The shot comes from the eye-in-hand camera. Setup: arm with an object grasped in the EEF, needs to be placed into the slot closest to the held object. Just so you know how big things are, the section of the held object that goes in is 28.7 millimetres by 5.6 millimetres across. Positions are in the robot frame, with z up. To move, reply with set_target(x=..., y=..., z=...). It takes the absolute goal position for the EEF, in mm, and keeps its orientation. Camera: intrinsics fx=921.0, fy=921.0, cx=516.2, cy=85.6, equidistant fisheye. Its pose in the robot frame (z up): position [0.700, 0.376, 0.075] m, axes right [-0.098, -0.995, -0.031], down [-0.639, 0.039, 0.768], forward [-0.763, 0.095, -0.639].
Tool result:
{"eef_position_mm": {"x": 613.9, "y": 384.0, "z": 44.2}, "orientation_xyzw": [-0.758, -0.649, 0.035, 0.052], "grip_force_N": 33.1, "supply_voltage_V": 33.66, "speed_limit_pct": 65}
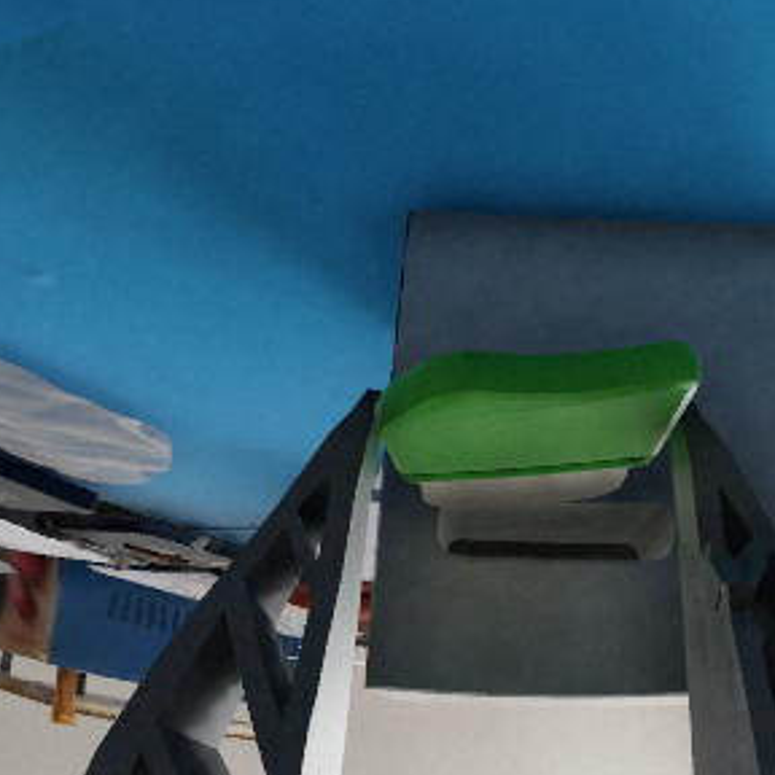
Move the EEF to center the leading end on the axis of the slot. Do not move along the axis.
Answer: set_target(x=613.2, y=379.3, z=47.5)
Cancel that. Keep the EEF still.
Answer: set_target(x=613.9, y=384.0, z=44.2)
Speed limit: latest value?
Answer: 65%
